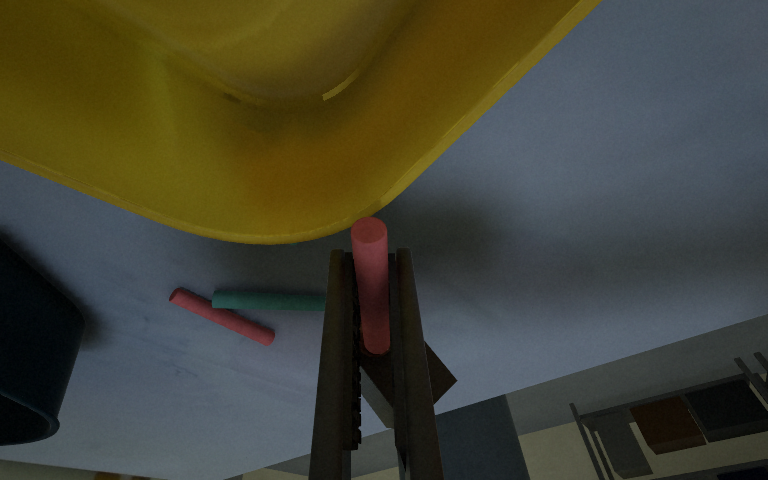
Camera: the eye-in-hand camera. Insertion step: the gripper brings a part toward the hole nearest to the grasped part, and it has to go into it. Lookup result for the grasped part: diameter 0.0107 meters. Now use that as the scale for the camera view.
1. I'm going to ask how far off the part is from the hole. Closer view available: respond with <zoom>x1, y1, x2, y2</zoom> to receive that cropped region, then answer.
<zoom>330, 290, 440, 400</zoom>
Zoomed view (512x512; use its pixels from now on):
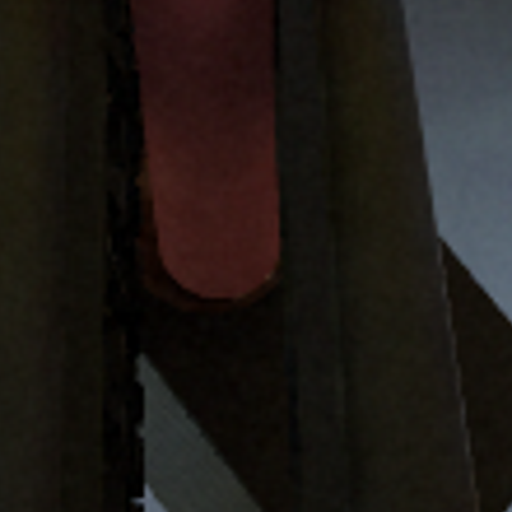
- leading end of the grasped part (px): [220, 239]
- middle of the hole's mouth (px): [208, 215]
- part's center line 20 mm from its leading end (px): [212, 141]
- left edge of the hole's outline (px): [123, 212]
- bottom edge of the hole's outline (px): [207, 303]
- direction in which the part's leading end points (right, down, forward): [0.01, 0.60, 0.80]
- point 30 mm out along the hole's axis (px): [272, 133]
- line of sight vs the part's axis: 22°
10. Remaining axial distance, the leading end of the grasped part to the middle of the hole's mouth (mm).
Hard to tell from nearly end-on: probably 0 to 8 mm. A look from the side would help.
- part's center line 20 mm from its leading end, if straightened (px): [262, 190]
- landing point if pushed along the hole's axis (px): [214, 245]
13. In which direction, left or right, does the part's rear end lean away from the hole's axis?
left
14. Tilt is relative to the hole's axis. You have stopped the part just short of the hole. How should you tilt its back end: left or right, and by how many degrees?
Right, 11°
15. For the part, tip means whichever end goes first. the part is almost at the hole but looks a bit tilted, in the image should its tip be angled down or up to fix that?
its tip should be angled up.
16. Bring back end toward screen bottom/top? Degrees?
Toward screen bottom, 11°
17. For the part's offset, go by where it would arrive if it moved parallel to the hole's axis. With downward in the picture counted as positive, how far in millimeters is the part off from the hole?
+3 mm
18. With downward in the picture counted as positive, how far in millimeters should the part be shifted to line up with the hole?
-3 mm
